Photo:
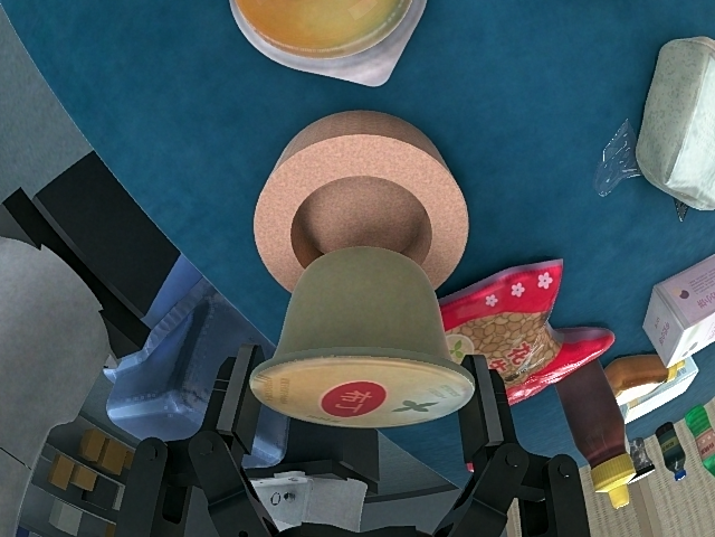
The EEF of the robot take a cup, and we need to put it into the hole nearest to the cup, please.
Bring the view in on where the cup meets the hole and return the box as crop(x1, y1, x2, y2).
crop(200, 110, 550, 460)
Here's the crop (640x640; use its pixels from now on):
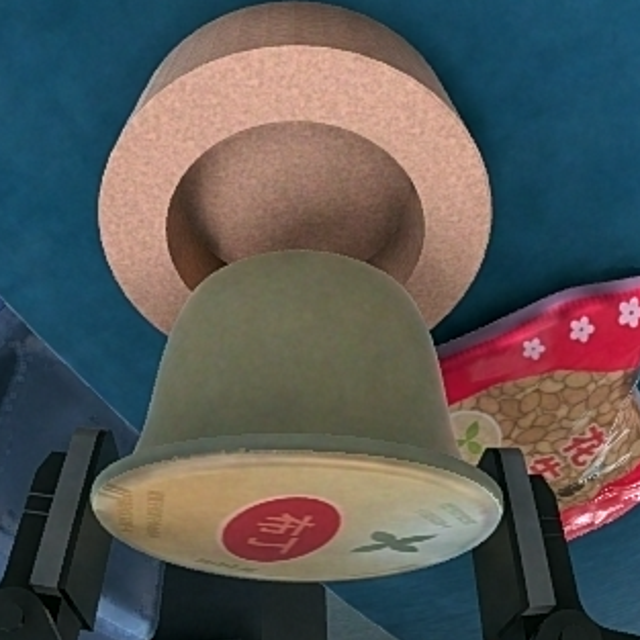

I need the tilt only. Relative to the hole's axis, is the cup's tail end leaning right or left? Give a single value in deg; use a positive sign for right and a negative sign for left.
-2

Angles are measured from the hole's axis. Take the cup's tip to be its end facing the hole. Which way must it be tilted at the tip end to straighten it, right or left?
left

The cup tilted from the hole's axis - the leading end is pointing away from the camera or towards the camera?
Towards

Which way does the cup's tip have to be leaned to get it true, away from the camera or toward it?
Away

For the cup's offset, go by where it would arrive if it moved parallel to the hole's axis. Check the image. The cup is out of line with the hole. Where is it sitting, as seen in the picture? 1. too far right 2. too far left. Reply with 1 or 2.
1

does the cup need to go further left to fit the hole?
yes

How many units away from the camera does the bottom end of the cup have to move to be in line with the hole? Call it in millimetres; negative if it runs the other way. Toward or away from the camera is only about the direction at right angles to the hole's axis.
-10.6
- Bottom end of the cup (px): (301, 325)
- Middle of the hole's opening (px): (295, 240)
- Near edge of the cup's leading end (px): (299, 244)
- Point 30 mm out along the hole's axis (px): (296, 324)
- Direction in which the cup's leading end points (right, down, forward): [0.03, -0.77, 0.64]
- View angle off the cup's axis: 53°
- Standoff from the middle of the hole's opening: 19.1 mm
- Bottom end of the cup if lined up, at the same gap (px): (296, 290)
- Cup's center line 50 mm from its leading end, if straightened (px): (304, 517)
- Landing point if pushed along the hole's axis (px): (300, 274)
